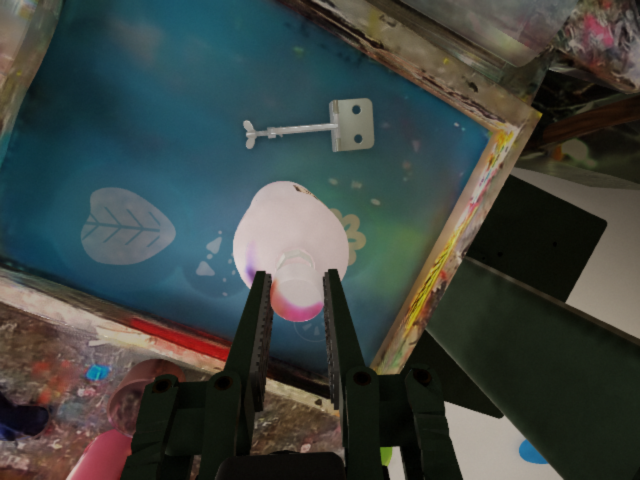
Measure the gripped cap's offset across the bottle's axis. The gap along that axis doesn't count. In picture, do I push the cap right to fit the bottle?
Yes
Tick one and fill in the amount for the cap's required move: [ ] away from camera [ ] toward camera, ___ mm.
Toward camera, 2 mm
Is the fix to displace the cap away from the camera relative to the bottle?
No
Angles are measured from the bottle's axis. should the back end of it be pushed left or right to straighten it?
right
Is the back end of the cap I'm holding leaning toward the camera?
No.
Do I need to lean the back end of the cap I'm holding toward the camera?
Yes.
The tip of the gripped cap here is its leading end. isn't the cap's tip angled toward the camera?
yes
